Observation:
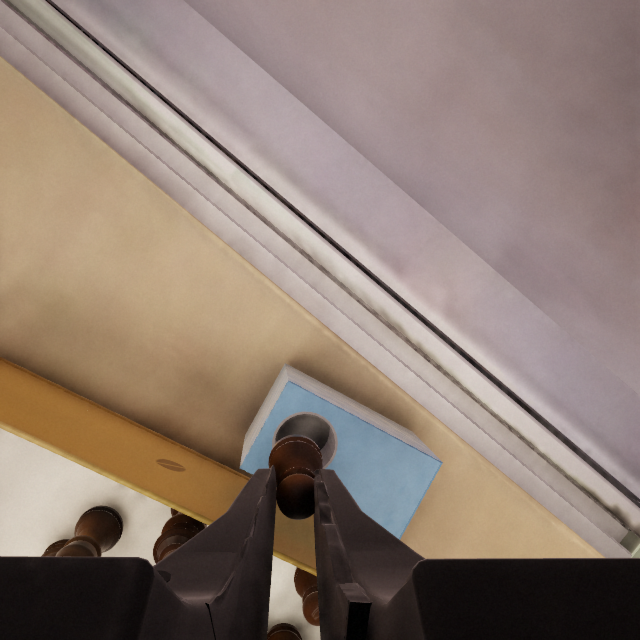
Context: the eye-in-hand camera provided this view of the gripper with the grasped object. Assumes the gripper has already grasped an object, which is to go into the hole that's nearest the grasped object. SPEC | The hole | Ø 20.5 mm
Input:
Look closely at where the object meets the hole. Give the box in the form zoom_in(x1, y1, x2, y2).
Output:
zoom_in(230, 370, 370, 510)
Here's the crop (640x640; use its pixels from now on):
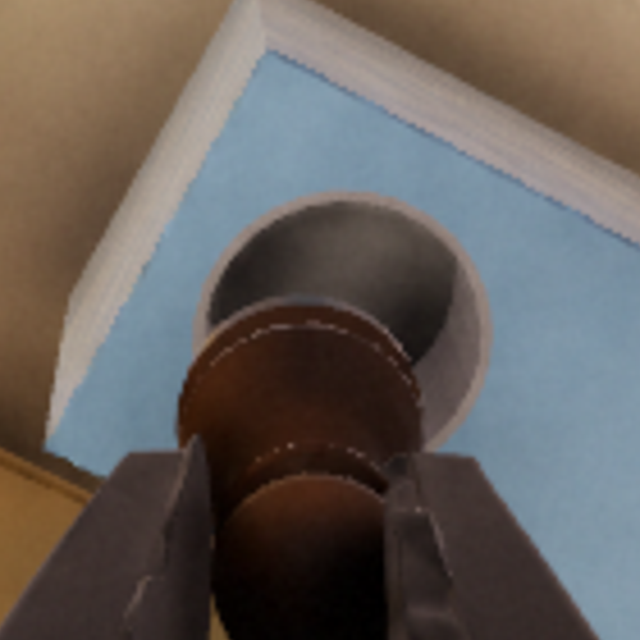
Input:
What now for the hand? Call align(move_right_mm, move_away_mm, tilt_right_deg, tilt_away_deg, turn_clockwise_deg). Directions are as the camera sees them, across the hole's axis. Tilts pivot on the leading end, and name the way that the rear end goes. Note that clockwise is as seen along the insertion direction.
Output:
align(3.9, 1.9, 2, -7, 0)
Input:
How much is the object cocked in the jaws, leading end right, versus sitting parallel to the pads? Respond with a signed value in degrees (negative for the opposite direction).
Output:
-3
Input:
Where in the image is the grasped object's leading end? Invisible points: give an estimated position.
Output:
(298, 399)
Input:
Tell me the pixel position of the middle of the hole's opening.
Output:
(343, 338)
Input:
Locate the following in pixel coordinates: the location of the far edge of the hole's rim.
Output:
(367, 471)
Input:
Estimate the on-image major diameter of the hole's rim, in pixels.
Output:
278 px
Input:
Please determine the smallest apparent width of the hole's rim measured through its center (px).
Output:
268 px
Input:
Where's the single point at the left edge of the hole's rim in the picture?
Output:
(205, 366)
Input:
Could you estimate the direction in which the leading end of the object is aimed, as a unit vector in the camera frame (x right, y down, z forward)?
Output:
[-0.08, -0.18, 0.98]
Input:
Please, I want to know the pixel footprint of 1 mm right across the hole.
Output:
13.5
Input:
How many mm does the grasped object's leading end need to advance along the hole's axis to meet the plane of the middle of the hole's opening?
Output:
17.5 mm
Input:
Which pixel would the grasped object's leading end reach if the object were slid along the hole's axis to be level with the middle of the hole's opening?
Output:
(287, 324)
